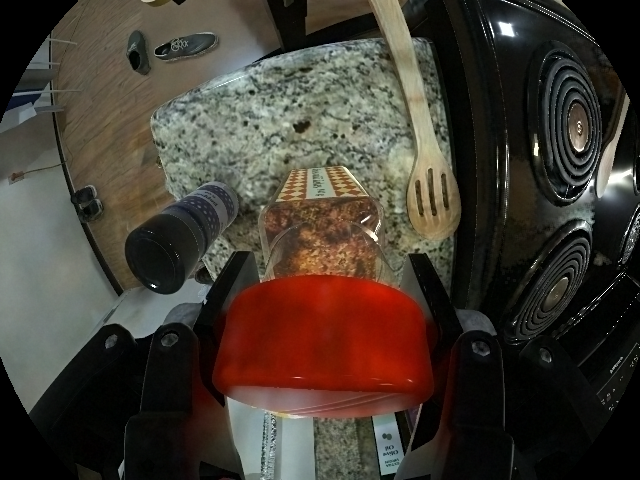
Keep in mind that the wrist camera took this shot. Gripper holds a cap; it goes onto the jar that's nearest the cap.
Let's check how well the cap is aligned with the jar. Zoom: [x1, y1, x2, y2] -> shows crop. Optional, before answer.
[160, 120, 520, 480]
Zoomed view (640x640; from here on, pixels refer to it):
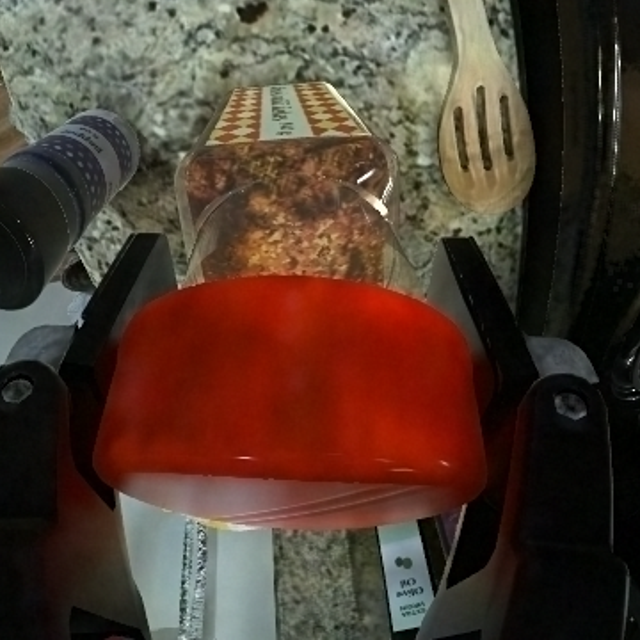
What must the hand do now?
Tilt the cap's tail end 7° right and 14° to the near side, pivoting on its leading end. Move the cap 0.0023 m right and 0.0037 m to the far side. Then slide it straight on.
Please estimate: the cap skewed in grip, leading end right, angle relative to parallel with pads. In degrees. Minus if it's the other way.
0
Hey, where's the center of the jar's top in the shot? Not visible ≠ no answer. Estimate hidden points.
(302, 336)
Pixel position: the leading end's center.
(294, 382)
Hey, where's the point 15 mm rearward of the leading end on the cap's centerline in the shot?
(289, 469)
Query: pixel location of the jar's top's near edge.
(292, 222)
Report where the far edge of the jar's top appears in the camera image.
(308, 412)
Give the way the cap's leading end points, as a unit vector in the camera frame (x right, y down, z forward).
[0.06, -0.66, 0.75]
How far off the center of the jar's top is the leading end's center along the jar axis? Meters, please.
0.0149 m
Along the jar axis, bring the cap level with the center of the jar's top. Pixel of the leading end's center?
(289, 324)
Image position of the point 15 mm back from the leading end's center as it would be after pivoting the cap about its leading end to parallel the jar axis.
(300, 459)
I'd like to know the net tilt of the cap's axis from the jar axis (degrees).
16°
